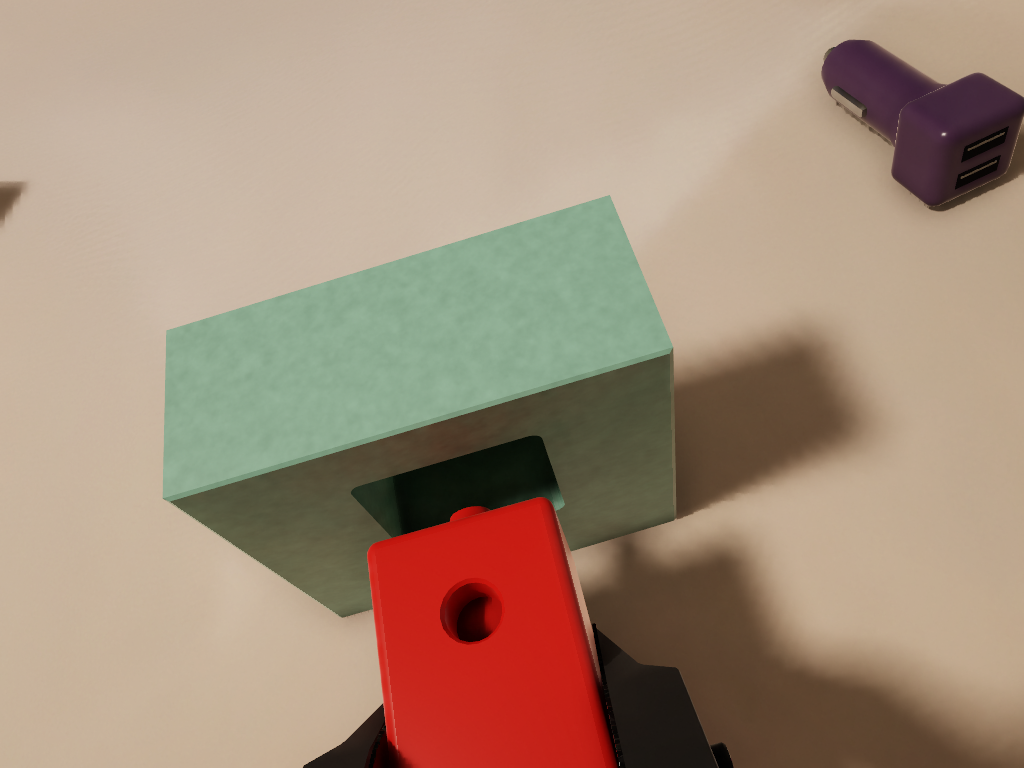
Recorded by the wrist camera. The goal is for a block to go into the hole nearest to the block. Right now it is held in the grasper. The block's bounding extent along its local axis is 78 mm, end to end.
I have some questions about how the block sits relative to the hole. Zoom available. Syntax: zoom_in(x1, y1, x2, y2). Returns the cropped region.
zoom_in(170, 218, 720, 768)
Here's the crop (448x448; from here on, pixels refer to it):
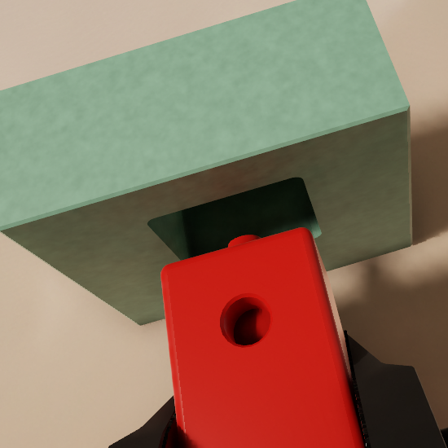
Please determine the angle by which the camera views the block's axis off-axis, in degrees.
65°
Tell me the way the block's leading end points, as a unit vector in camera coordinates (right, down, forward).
[-0.20, -0.81, 0.55]
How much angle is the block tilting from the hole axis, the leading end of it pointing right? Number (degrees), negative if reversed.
1
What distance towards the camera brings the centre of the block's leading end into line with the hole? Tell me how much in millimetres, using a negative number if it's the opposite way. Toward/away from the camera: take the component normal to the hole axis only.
2.4
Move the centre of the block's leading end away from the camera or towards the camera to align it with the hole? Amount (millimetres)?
Towards, 2.4 mm
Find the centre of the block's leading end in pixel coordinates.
(244, 239)
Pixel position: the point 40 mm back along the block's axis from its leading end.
(276, 406)
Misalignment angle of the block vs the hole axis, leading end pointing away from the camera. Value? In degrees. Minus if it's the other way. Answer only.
1
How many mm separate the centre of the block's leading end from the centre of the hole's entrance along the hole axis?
1.7 mm
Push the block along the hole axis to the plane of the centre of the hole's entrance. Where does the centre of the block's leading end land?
(242, 233)
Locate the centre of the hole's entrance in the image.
(241, 229)
